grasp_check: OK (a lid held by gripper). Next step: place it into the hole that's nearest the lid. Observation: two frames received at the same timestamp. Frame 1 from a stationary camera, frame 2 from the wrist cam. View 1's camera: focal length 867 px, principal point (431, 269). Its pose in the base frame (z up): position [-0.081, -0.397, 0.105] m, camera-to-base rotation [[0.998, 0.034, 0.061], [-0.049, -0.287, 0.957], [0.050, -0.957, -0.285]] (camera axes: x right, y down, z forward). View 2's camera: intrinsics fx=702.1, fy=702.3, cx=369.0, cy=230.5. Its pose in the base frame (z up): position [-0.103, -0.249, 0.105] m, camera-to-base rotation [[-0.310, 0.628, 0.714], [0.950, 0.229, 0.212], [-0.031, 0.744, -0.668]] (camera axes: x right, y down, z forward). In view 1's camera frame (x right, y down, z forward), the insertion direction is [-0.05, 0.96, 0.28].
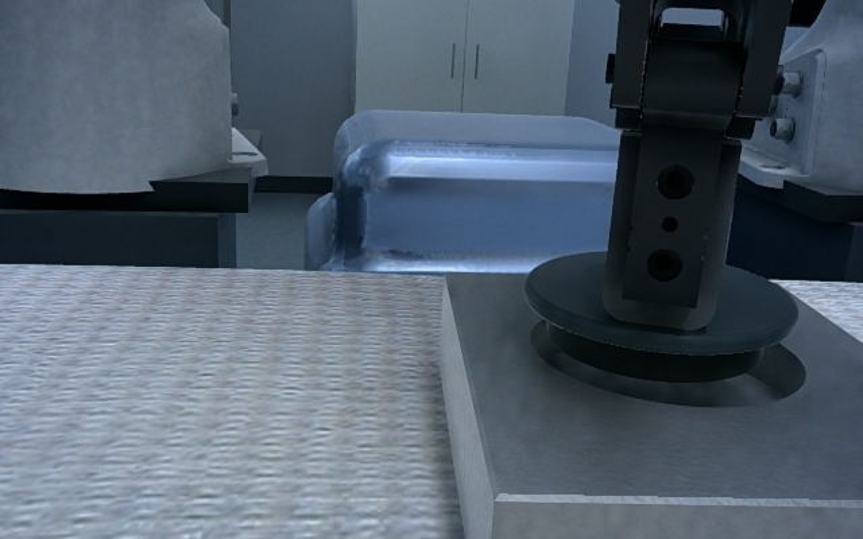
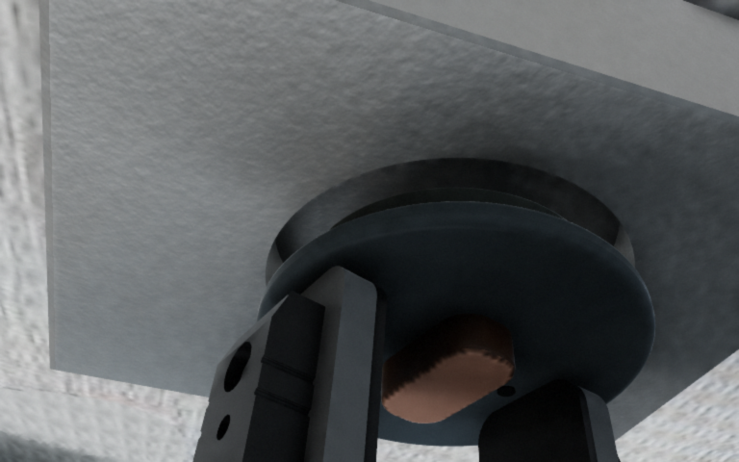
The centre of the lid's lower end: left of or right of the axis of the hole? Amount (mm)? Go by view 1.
3.0 mm left
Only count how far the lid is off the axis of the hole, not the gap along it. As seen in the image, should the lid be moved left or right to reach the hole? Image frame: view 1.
Right
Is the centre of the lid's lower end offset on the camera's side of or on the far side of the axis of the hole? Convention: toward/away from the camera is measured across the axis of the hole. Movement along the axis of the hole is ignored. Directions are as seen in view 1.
camera's side
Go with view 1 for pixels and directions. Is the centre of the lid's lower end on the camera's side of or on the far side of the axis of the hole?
camera's side
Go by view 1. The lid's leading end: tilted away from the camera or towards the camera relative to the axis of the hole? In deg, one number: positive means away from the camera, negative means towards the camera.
1
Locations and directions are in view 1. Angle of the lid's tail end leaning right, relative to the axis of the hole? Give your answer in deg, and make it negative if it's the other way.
-1
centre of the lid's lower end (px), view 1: (651, 338)
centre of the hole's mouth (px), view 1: (663, 349)
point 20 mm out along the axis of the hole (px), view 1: (674, 268)
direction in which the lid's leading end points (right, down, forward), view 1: [-0.03, 0.95, 0.30]
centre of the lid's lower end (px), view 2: (447, 293)
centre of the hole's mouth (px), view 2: (446, 292)
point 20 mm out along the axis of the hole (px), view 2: (451, 395)
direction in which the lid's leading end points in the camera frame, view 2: [0.04, -0.73, 0.69]
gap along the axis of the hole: 3.0 mm
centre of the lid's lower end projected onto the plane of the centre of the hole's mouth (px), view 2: (447, 278)
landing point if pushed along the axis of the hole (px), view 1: (649, 350)
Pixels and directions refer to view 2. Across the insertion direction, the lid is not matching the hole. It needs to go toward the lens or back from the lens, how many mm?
Back from the lens, 3.9 mm.
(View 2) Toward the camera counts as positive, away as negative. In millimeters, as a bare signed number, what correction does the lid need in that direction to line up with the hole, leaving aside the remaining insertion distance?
-3.9
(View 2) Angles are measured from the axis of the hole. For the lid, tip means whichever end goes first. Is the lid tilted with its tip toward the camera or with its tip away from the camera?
It's tilted 2° with its tip away from the camera.
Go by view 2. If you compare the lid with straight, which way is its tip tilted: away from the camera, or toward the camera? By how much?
Away from the camera, 2 degrees
